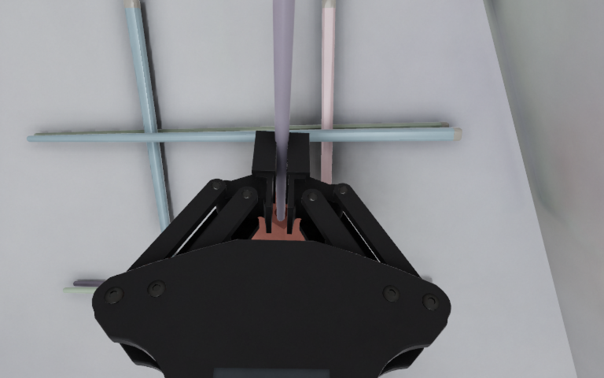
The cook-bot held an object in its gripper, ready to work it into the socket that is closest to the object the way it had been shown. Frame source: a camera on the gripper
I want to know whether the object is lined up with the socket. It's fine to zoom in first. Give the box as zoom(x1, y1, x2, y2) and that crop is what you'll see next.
zoom(230, 160, 330, 260)
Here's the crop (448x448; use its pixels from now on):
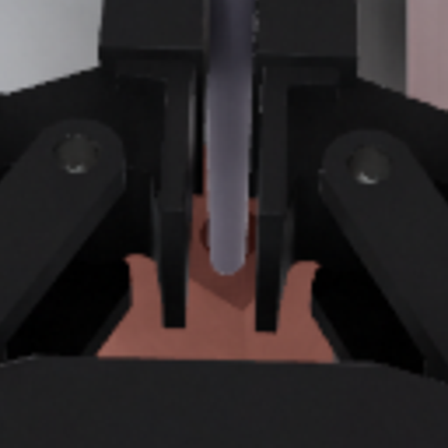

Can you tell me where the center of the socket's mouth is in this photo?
[231, 233]

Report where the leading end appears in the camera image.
[227, 265]

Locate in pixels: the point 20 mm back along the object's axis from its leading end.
[229, 142]

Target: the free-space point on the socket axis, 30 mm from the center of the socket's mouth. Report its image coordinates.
[214, 41]

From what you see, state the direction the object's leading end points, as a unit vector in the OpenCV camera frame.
[-0.05, 0.63, 0.78]

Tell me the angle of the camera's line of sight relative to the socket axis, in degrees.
36

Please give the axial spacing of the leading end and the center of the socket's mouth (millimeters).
2

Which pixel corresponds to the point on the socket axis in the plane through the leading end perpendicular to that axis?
[230, 221]

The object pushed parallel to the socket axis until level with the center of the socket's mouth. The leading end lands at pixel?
[228, 276]

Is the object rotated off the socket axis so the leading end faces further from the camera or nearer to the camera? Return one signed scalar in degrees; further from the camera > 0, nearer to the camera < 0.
0

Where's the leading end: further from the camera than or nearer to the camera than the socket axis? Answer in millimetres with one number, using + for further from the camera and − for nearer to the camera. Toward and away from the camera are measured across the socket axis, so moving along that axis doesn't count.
-5

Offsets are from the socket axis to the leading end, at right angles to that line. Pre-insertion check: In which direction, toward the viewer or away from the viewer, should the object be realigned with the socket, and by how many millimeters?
Away from the viewer, 5 mm

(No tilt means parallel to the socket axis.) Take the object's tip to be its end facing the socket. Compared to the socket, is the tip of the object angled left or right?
Left.

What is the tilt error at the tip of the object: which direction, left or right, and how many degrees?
Left, 4°

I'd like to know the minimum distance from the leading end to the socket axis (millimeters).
5
